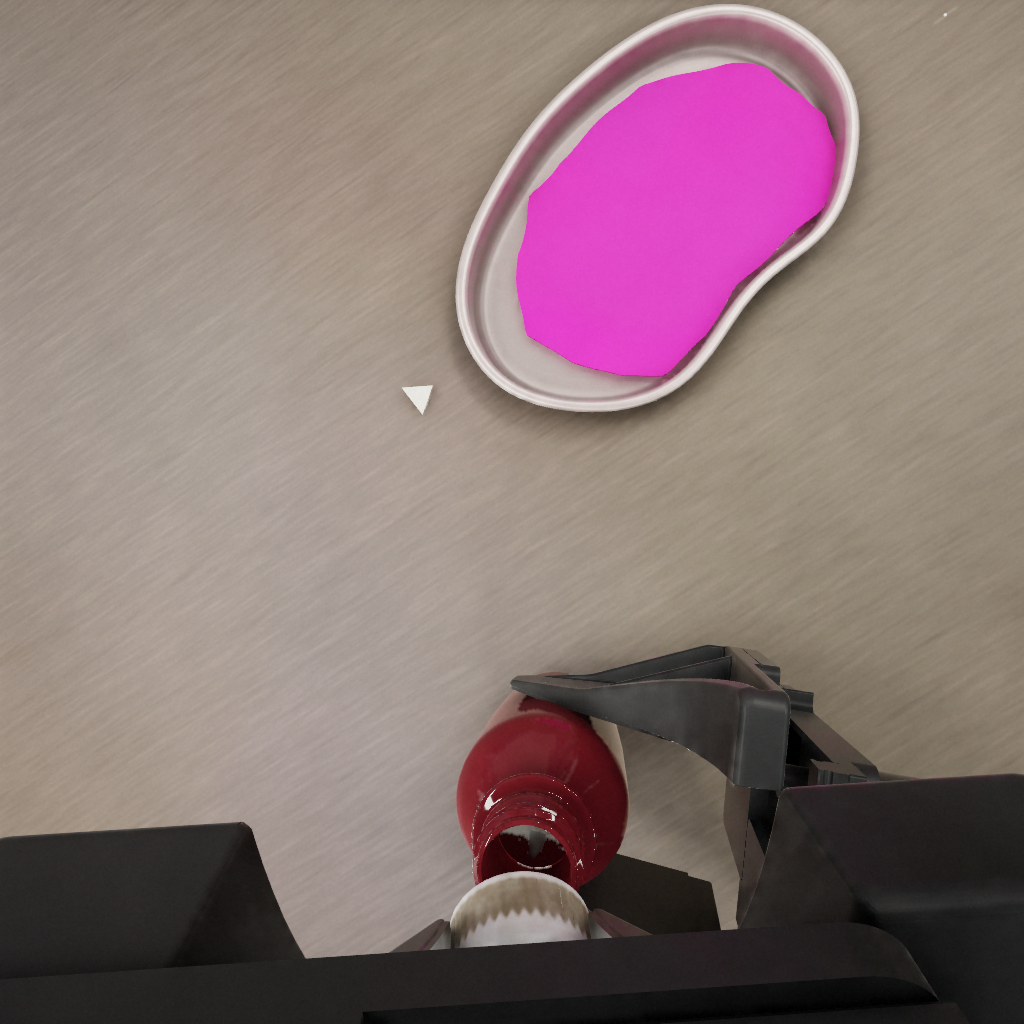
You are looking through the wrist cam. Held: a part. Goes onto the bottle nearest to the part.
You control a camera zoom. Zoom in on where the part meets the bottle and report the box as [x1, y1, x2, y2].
[360, 734, 650, 1024]
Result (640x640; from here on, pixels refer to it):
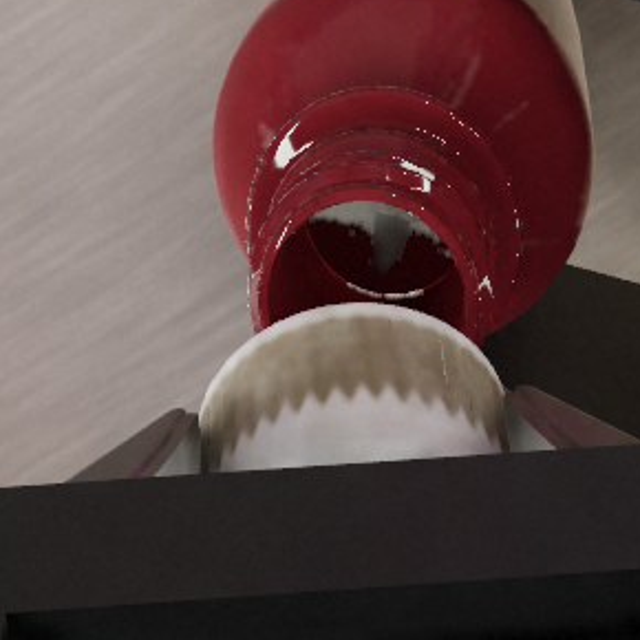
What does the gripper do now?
Tilt the part's back end 13.5° left and 16.9° toward the camera, pivoting on its leading end. Shift the part 1.4 mm left and 4.3 mm toward the camera. Then guide it straight on.
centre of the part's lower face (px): x=353, y=431
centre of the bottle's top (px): x=366, y=303
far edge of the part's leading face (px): x=316, y=553
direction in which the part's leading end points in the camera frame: [-0.06, -0.25, 0.97]
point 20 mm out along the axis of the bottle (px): x=345, y=397
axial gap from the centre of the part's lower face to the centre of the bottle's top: 17.3 mm
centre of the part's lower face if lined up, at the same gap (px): x=349, y=382
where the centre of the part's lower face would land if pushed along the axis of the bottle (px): x=370, y=346
